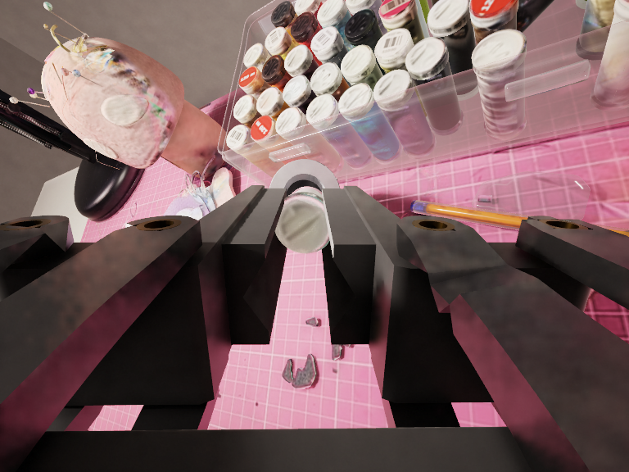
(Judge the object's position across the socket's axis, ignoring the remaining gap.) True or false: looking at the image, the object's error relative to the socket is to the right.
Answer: True
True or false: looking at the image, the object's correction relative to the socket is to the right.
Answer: False
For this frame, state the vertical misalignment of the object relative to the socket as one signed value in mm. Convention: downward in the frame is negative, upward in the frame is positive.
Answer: -5.7 mm
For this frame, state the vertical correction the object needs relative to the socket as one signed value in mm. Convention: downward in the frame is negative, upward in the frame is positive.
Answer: +5.7 mm
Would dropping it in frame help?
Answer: No
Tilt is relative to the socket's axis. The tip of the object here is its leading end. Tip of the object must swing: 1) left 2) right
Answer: 1
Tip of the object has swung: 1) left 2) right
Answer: 2
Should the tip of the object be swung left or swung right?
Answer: It should be swung left.
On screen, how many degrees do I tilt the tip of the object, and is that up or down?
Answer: 6.3°, down
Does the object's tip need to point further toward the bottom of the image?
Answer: Yes
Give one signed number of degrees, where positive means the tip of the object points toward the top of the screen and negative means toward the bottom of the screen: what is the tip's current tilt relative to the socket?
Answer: 6.3
